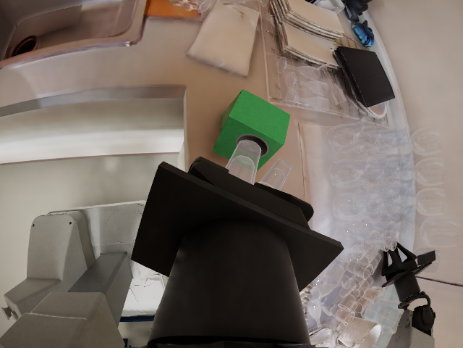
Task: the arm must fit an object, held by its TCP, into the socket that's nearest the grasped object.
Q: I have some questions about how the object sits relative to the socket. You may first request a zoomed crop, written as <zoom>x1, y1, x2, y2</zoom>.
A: <zoom>200, 110, 300, 210</zoom>
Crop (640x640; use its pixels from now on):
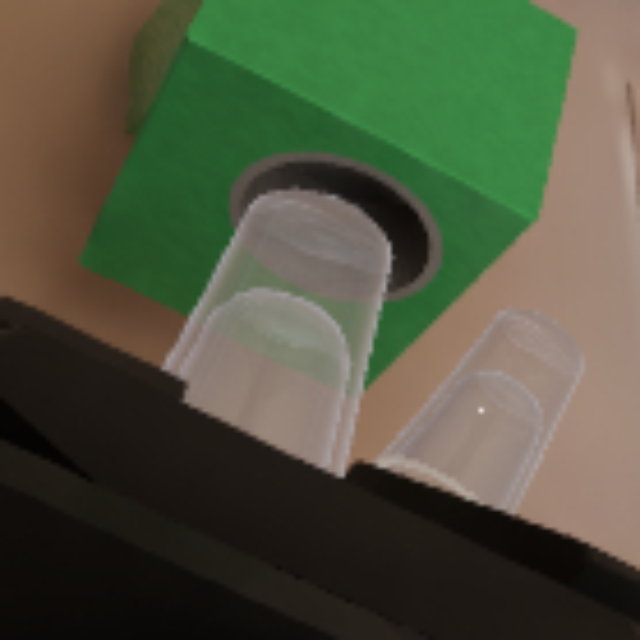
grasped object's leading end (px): x=319, y=235
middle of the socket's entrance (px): x=334, y=231
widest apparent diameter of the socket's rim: 197 px
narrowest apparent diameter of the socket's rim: 123 px
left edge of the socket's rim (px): x=241, y=198
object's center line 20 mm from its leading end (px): x=281, y=338
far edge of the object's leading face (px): x=306, y=274
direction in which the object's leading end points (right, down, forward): [0.34, -0.84, 0.43]
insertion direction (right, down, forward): [0.32, -0.81, 0.49]
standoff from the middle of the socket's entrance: 2.2 mm
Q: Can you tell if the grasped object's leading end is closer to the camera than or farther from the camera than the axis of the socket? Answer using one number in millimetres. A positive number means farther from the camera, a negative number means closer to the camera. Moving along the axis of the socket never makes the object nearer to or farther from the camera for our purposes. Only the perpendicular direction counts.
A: -0.5
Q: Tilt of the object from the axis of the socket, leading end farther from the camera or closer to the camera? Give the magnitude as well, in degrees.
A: 4° closer
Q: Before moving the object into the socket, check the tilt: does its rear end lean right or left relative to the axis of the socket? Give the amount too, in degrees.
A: 0°
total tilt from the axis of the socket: 4°
